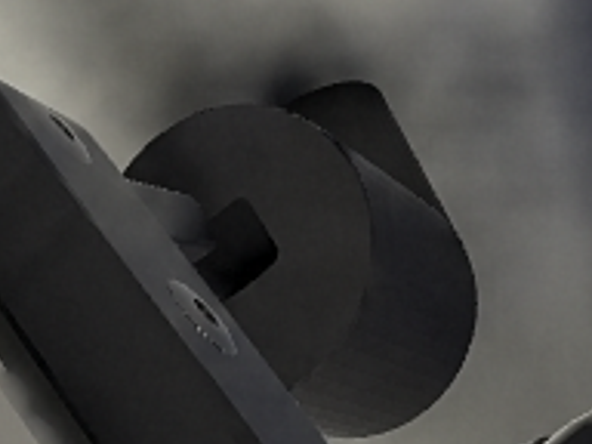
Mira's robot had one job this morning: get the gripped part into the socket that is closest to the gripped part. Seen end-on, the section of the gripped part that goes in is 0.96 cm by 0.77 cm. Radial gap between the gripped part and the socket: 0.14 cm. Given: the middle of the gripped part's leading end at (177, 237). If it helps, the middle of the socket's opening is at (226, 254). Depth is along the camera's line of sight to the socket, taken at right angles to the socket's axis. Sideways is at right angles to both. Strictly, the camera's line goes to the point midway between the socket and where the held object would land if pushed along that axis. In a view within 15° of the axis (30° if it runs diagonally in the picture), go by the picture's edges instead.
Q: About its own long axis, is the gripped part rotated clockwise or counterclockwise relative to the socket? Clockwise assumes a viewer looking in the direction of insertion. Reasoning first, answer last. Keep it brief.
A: Across its leading end, its midline runs from (162, 210) to (192, 265)
Matched to the socket, that would run from (159, 212) to (195, 263)
So it's rolled about 6° clockwise
=> Clockwise
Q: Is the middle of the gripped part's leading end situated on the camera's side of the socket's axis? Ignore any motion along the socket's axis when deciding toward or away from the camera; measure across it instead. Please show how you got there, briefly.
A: Leading end at (177, 237), socket at (226, 254)
Gap along the axis ≈ 10.4 mm
Pushed straight in, it lands at (214, 253)
Its miss has a component of 11.2 px away from the camera
Scale that way ≈ 6.94 px/mm
Offset = 11.2 / 6.94 = 1.6 mm
=> No
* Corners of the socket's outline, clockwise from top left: (169, 250), (243, 193), (284, 257), (208, 315)
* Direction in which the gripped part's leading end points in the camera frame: [0.22, -0.03, 0.98]
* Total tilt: 15°
